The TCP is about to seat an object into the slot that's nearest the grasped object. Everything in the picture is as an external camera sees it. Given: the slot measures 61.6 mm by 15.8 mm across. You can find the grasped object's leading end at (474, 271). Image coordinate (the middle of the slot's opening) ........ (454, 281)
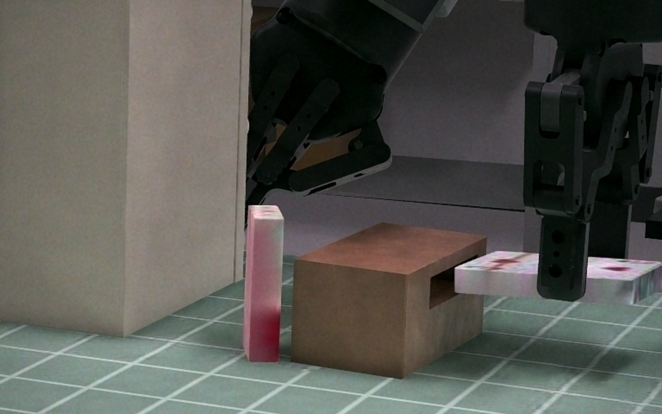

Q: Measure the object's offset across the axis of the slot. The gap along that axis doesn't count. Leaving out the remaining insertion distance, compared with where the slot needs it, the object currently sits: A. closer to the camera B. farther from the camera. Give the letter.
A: B
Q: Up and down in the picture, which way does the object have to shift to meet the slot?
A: Down
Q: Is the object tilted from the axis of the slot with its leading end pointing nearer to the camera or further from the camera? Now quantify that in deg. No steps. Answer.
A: 0°
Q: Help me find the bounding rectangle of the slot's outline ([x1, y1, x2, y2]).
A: [429, 254, 477, 309]
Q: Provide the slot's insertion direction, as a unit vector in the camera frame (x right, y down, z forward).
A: [-0.91, -0.11, 0.41]
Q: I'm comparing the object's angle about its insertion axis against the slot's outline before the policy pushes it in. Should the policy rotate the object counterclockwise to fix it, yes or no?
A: Yes.
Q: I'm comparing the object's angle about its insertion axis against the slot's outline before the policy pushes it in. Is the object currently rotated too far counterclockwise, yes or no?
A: No.
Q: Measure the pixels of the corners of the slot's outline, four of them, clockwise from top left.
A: (430, 277), (477, 254), (476, 285), (429, 309)
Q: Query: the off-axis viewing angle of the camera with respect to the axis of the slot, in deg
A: 69
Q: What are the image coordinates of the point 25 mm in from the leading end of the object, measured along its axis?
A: (522, 274)
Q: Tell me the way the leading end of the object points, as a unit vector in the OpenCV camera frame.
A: [-0.91, -0.06, 0.41]
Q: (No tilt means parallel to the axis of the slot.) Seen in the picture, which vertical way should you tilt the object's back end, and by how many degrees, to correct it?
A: Down, 3°
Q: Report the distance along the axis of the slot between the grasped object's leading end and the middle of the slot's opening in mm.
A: 6 mm
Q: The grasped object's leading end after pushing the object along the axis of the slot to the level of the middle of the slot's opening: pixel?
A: (463, 269)
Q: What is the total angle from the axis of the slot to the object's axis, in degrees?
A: 3
